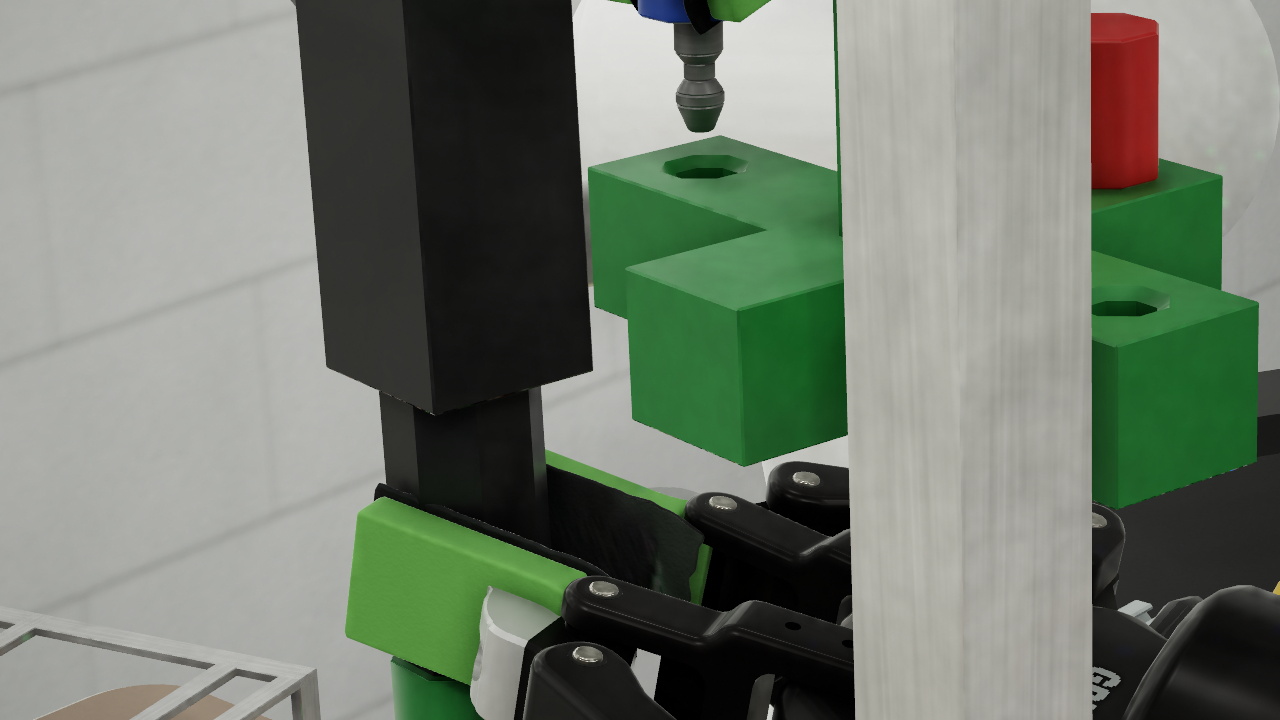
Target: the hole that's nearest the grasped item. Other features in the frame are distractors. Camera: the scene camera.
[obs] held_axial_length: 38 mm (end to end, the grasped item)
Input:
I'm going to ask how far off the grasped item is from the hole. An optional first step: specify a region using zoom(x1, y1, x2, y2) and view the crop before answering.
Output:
zoom(610, 10, 840, 240)
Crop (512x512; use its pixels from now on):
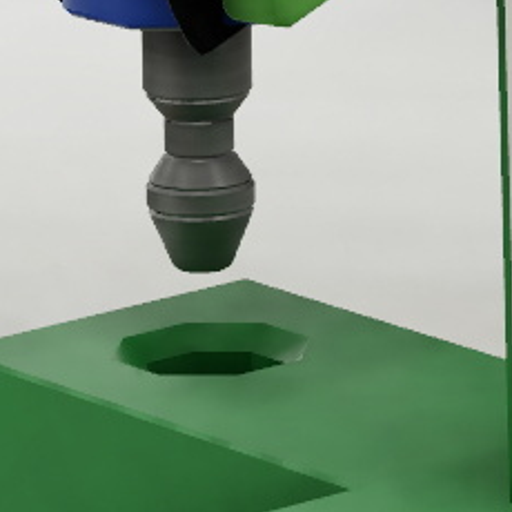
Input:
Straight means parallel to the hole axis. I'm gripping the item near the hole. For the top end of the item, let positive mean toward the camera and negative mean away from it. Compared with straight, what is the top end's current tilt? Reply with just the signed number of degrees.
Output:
-2
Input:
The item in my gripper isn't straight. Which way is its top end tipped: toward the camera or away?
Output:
Away from the camera.
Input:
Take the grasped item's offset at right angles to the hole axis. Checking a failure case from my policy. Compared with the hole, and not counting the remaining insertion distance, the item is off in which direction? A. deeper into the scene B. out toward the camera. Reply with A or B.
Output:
A
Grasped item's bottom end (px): [202, 267]
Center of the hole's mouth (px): [211, 348]
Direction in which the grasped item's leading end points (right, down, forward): [0.03, 0.96, 0.29]
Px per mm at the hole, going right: 15.8
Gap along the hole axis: 3.3 mm
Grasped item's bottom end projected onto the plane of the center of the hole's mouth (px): [204, 318]
